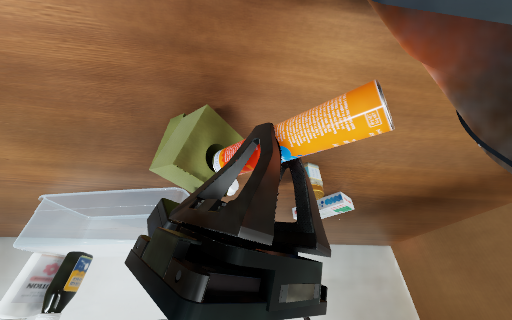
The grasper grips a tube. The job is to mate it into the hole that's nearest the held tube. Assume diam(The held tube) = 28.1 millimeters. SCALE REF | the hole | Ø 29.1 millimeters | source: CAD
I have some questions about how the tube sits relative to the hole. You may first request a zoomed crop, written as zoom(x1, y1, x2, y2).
zoom(190, 120, 330, 260)
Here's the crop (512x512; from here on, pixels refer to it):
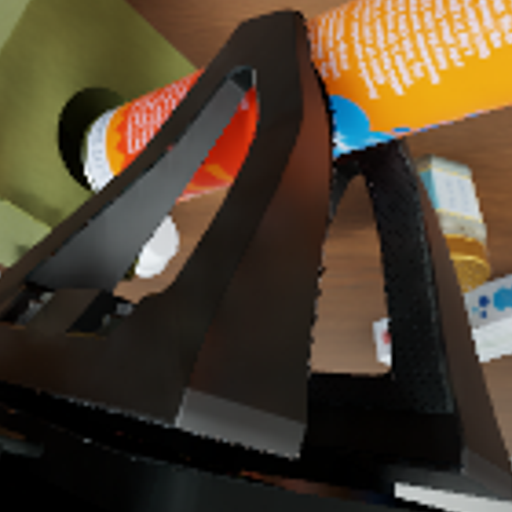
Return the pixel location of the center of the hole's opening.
(103, 140)
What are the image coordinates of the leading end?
(126, 161)
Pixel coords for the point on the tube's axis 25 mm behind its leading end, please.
(192, 137)
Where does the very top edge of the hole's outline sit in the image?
(93, 86)
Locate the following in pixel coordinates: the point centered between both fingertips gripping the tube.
(304, 77)
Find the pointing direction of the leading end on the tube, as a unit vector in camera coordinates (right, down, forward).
[-0.74, 0.25, 0.62]
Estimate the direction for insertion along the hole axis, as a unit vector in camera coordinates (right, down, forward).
[-0.75, 0.12, 0.65]
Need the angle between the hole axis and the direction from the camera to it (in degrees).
38
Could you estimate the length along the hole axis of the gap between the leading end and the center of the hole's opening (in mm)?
7.1
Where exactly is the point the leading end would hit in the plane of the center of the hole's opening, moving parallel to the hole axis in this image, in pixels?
(109, 164)
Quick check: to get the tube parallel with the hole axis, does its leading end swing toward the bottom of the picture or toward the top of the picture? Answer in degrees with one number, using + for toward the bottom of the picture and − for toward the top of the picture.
-7
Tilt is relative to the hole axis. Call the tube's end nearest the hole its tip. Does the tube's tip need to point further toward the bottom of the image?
No
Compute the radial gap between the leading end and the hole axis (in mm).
6.9
